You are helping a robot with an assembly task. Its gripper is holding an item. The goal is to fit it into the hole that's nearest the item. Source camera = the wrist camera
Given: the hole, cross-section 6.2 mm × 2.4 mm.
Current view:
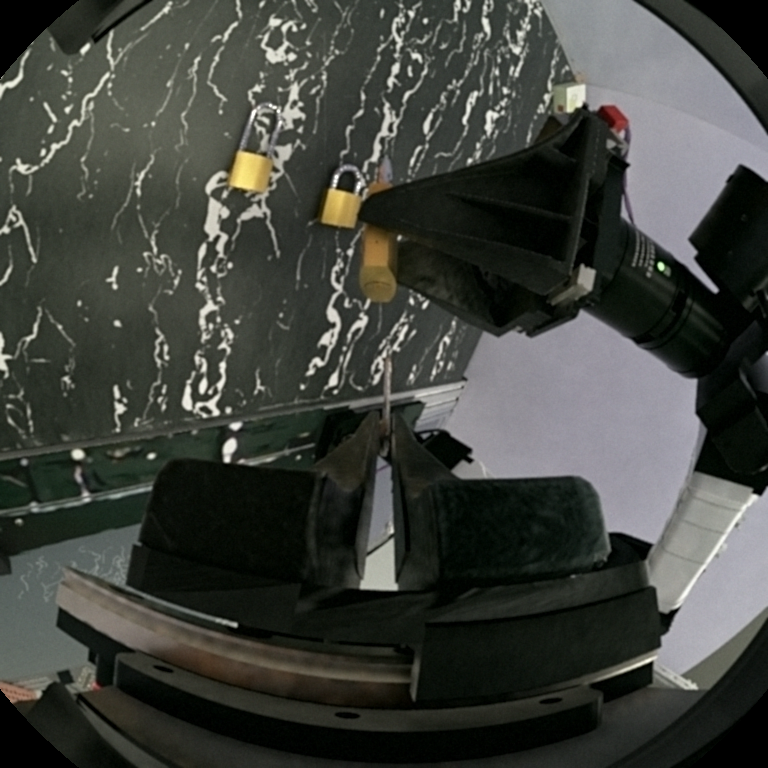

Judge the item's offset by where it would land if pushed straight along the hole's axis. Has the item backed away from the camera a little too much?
No
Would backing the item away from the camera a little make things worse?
No
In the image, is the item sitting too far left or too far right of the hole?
Right
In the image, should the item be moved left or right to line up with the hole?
Left
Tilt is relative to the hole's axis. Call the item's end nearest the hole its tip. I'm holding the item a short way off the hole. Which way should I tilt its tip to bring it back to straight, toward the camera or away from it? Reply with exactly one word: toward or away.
away
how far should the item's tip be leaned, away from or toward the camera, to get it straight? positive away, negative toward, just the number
+7.1°
